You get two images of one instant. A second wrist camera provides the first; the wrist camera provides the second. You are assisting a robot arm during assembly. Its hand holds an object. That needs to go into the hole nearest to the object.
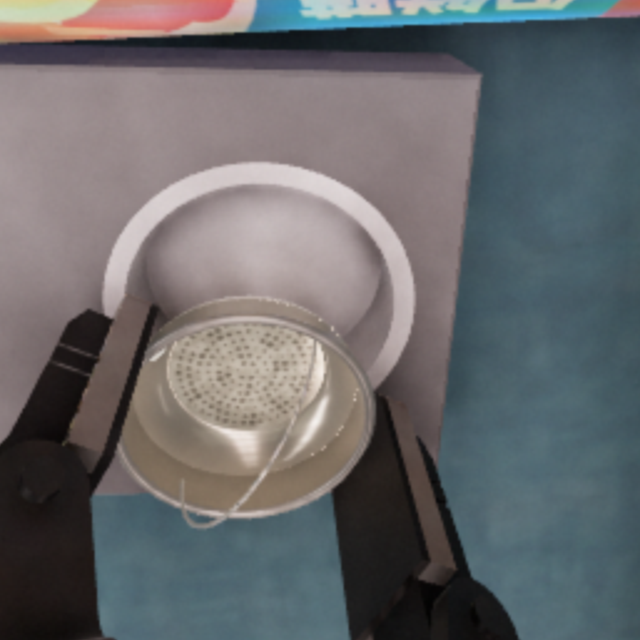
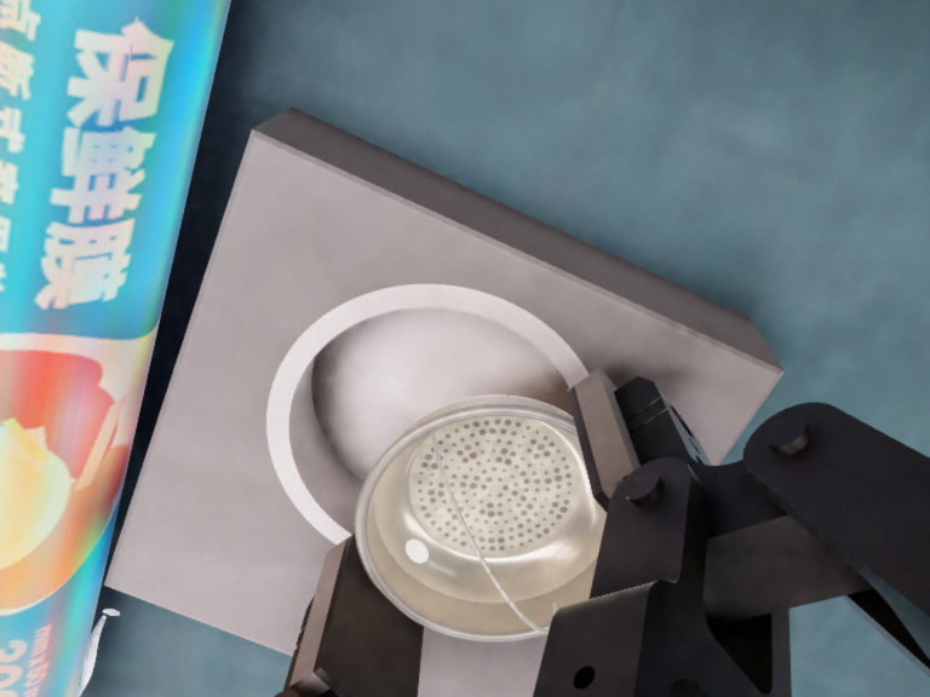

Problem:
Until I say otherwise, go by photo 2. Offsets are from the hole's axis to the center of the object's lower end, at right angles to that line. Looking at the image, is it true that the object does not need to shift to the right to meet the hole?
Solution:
Yes
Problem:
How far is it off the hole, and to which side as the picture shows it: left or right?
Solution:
12.9 mm to the right
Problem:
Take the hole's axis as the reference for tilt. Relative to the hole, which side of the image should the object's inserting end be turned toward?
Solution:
Right
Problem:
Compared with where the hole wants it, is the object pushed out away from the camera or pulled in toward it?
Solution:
Pushed out
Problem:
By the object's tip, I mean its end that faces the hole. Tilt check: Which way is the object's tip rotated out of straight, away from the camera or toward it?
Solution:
The tip is rotated 1.8° away from the camera.
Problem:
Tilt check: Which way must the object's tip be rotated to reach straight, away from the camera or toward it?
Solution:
The tip must be rotated 1.8° toward the camera.
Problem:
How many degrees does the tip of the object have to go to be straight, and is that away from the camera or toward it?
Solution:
1.8°, toward the camera
